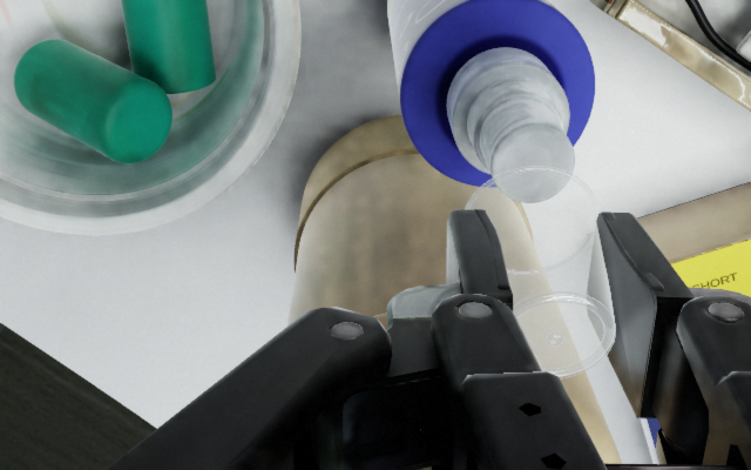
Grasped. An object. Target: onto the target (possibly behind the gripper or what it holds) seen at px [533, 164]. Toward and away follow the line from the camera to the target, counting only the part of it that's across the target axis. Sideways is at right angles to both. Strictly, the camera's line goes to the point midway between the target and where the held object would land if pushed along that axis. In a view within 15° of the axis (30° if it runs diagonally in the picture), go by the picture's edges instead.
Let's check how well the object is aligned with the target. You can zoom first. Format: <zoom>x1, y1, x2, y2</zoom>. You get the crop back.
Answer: <zoom>400, 60, 710, 370</zoom>
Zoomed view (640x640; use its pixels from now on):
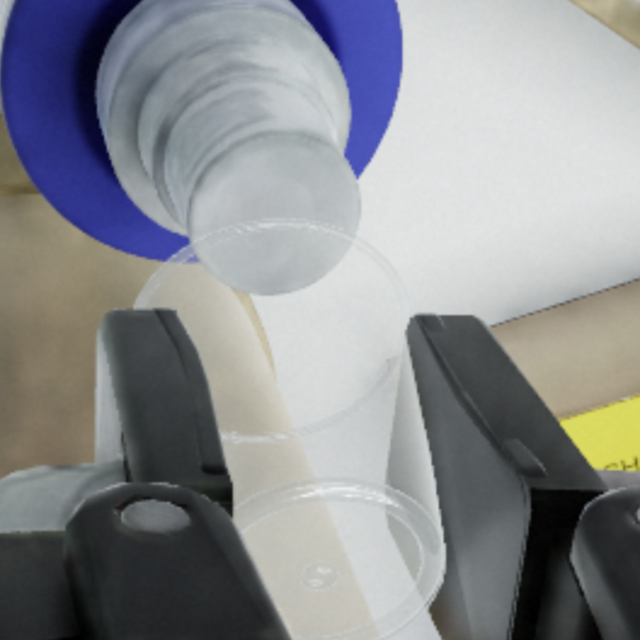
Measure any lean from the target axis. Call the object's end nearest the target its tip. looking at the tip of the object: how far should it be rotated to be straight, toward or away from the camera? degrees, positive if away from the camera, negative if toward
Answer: +13°
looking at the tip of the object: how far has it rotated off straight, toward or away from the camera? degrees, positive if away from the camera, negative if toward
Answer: -13°
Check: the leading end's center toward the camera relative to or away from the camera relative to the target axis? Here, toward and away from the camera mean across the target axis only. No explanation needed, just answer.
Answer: away
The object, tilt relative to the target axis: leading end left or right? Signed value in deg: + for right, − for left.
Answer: 7
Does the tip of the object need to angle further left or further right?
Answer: Further left
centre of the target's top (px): (275, 215)
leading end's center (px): (267, 333)
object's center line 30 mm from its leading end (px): (314, 551)
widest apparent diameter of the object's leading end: 287 px
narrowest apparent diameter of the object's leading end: 218 px
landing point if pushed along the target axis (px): (254, 302)
